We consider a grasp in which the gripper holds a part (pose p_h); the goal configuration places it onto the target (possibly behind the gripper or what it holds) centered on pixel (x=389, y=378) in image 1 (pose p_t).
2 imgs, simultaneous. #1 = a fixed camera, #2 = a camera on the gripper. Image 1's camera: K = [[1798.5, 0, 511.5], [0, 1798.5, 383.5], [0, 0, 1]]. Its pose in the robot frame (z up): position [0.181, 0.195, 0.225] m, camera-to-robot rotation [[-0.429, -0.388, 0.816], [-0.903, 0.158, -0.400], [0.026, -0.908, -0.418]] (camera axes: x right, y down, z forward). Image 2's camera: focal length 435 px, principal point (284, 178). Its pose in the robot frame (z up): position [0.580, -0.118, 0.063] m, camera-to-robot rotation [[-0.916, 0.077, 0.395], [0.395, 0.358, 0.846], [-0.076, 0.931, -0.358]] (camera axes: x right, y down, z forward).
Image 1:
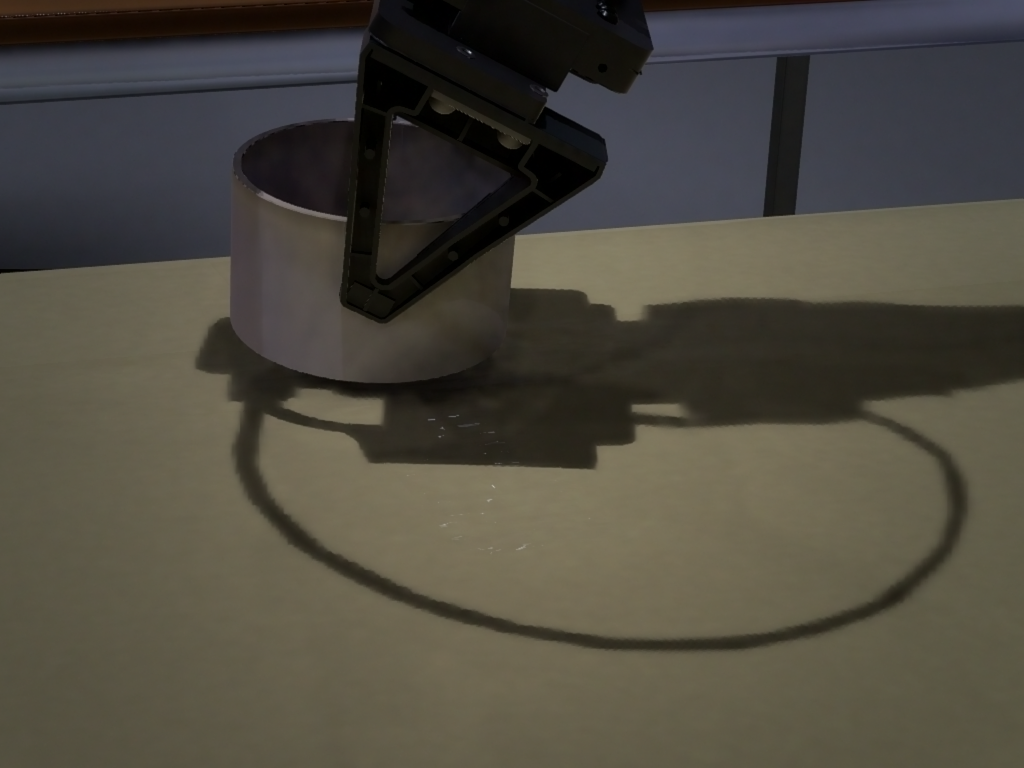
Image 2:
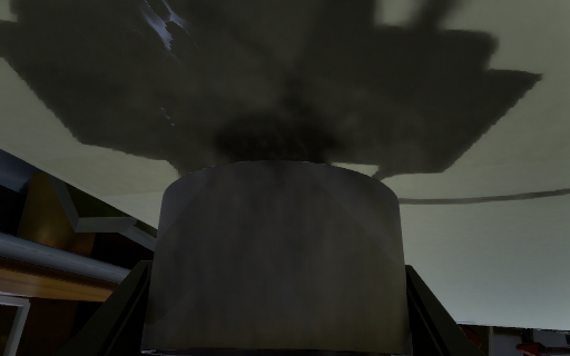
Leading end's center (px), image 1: (369, 318)
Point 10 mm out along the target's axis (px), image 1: (389, 348)
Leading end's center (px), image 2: (280, 211)
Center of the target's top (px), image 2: (293, 158)
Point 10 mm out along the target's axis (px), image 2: (291, 184)
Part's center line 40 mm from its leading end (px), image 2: (277, 329)
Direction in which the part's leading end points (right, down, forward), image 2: [0.02, -0.91, 0.41]
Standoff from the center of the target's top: 18 mm
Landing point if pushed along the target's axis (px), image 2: (284, 163)
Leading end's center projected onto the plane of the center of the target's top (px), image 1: (369, 374)
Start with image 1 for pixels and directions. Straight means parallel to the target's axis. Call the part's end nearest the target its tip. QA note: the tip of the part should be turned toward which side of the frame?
Right
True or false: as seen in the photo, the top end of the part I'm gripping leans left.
False
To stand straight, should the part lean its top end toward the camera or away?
away
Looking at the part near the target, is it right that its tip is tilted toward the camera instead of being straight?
No
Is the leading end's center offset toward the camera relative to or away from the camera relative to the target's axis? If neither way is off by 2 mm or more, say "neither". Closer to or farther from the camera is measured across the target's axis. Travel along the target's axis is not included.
Away
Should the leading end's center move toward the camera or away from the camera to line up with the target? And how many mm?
Toward, 3 mm
